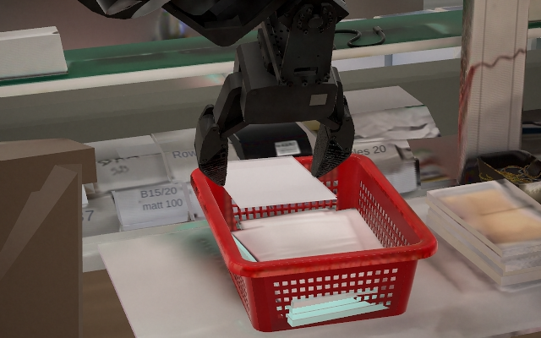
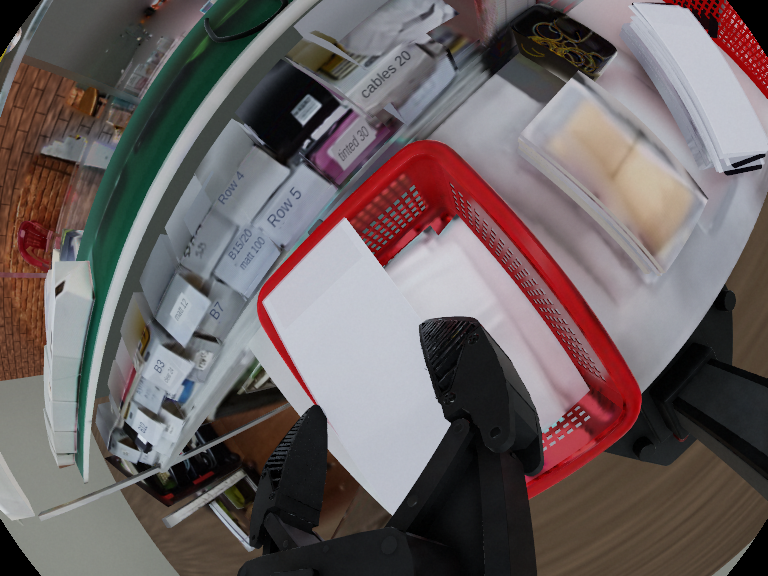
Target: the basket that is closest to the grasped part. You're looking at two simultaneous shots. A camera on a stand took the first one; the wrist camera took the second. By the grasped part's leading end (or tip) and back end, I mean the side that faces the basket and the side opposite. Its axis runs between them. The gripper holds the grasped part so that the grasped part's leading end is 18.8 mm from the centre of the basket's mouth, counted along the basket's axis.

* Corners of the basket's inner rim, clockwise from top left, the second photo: (264, 305), (425, 146), (635, 411), (438, 529)
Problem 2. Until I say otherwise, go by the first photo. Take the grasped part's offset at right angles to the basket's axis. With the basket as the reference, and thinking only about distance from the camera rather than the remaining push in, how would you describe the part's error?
Further from the camera than the target
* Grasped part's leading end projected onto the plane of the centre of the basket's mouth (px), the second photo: (379, 364)
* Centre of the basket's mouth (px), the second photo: (439, 363)
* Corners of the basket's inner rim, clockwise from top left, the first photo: (201, 171), (357, 155), (429, 242), (245, 264)
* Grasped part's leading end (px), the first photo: (267, 181)
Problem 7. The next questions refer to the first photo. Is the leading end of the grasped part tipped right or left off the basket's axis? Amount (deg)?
Right, 1°
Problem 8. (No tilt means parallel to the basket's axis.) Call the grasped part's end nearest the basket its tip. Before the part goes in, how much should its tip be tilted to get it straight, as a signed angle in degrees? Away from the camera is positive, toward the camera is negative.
+8°
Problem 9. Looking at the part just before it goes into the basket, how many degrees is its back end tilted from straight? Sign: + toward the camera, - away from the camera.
-8°
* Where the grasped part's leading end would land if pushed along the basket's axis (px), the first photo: (268, 199)
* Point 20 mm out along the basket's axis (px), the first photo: (306, 185)
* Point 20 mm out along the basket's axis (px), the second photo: (434, 371)
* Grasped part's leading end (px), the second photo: (368, 371)
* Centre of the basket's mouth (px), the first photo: (307, 204)
